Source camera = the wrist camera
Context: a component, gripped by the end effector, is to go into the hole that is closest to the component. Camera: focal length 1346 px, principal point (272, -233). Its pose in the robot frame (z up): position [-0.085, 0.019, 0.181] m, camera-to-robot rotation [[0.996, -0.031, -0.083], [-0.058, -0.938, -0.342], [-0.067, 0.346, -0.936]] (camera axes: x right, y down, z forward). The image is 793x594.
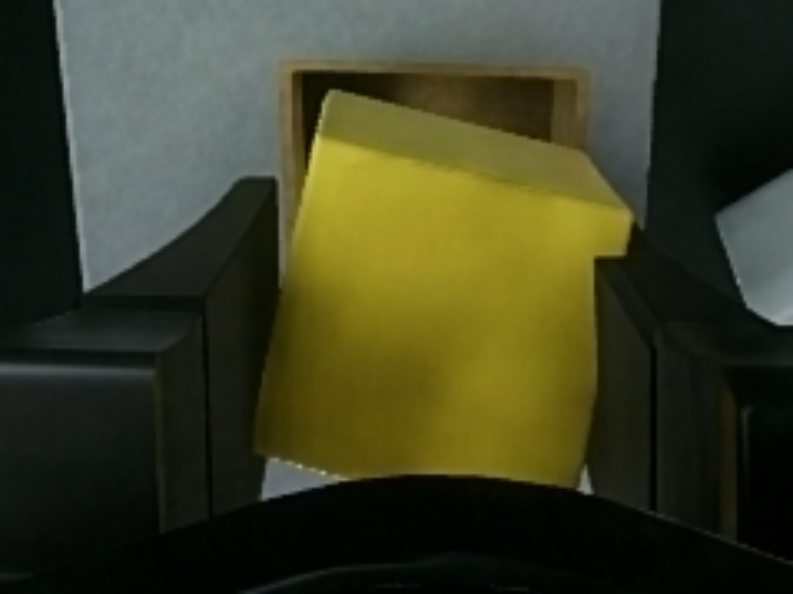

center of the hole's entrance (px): (432, 194)
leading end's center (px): (429, 250)
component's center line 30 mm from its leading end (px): (438, 327)
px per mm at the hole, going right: 7.3
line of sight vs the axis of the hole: 38°
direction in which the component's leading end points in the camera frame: [0.08, 0.08, 0.99]
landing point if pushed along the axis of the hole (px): (426, 193)

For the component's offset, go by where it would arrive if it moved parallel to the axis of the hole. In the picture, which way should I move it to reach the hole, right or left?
right

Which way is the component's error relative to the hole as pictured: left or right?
Left

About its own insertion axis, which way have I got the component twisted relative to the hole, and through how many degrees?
Clockwise, through 12 degrees.

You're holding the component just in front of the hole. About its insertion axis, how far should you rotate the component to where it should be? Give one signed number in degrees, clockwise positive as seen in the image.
-12°

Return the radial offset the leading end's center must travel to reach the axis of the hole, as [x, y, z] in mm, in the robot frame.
[0.9, -0.1, 0.0]

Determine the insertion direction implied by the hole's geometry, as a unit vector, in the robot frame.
[0.00, 0.00, -1.00]

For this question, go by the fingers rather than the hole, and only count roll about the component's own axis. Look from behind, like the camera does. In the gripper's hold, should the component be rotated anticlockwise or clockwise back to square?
It should be rotated anticlockwise by 13 degrees.

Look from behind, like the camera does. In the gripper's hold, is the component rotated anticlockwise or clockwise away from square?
It's rotated clockwise by 13 degrees.

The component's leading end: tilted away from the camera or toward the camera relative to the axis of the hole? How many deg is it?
away, 25°

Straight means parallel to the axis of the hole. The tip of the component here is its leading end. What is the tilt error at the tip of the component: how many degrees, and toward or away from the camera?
25° away from the camera

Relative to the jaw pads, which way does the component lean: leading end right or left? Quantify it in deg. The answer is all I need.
0°
